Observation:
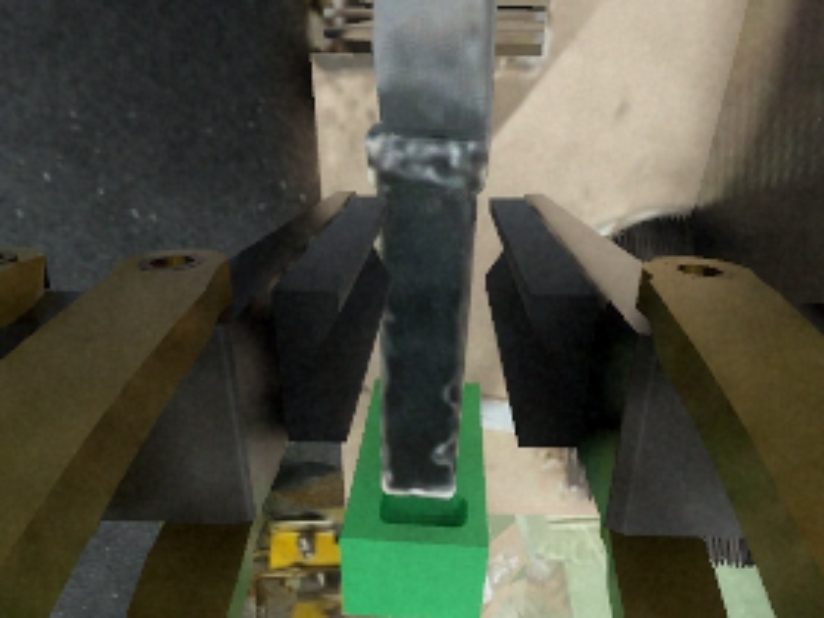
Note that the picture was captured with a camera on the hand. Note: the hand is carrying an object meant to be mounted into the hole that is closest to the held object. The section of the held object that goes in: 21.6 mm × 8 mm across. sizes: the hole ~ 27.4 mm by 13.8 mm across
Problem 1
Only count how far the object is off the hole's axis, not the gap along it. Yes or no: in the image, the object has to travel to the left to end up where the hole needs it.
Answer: No
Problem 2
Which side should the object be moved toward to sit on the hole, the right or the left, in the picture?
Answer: right
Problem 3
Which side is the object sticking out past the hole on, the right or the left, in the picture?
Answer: left
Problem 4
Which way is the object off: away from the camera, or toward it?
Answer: toward
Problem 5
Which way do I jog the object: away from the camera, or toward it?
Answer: away
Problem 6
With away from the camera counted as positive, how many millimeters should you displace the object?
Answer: 3 mm
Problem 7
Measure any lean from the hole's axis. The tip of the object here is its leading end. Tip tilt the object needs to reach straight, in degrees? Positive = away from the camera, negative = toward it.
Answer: -1.5°
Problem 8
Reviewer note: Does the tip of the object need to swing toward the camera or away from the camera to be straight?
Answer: The tip needs to swing 1.5° toward the camera.
